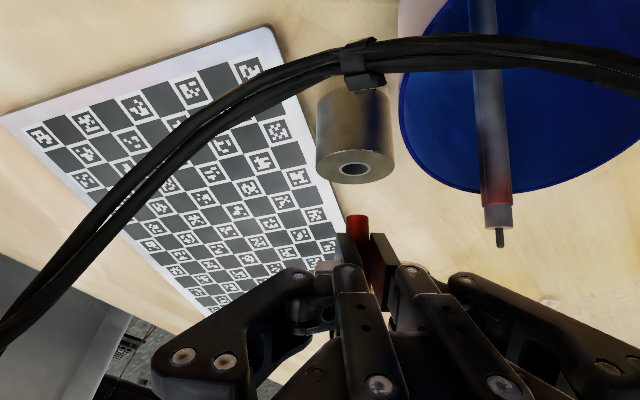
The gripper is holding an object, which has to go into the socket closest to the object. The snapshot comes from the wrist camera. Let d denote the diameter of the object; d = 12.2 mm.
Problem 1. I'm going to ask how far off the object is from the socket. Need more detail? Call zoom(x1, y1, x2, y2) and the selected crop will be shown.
zoom(300, 150, 430, 280)
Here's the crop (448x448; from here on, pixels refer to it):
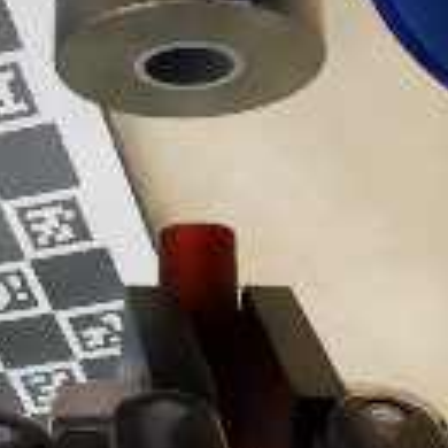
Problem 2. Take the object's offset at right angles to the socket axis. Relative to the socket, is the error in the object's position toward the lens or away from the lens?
Away from the lens
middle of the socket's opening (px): (188, 67)
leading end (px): (196, 231)
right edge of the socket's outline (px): (234, 65)
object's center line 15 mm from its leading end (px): (198, 328)
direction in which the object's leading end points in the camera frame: [0.01, -0.94, 0.33]
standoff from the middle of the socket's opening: 25.7 mm
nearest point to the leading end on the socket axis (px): (192, 222)
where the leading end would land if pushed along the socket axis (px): (192, 79)
